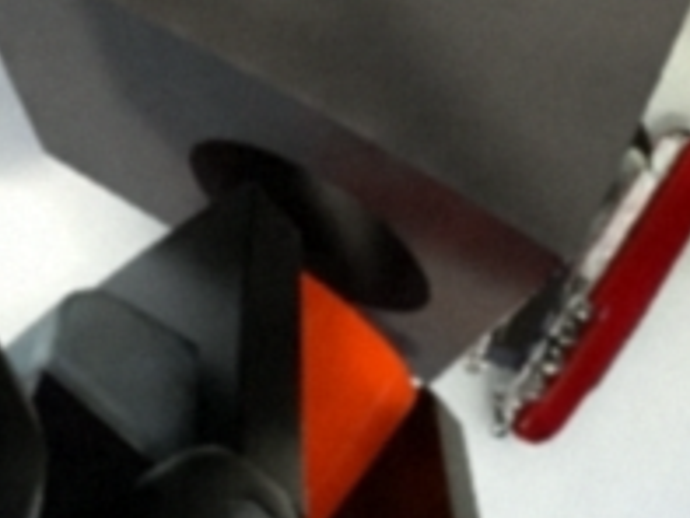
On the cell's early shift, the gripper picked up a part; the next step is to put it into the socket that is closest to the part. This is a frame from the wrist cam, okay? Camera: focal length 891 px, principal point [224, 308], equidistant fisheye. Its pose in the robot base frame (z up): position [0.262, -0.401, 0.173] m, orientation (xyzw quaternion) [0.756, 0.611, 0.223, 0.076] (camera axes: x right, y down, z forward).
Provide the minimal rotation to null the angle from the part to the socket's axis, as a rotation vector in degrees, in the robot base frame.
[-2, 1, 5]
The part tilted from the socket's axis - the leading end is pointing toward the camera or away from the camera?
Away
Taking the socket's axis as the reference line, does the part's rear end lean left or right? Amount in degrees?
Left, 5°
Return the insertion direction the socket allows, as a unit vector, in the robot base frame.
[-0.55, 0.75, -0.37]
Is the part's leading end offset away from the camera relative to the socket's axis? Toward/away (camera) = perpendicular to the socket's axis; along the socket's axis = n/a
Yes
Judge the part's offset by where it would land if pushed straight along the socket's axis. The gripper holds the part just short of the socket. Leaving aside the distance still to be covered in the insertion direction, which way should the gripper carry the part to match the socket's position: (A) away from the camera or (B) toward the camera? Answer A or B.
B
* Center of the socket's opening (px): [306, 231]
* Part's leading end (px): [308, 325]
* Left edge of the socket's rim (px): [188, 157]
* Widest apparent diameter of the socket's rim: 282 px
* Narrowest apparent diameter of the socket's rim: 94 px
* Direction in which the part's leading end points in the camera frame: [0.61, -0.76, 0.24]
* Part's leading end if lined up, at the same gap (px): [272, 283]
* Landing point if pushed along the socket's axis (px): [340, 276]
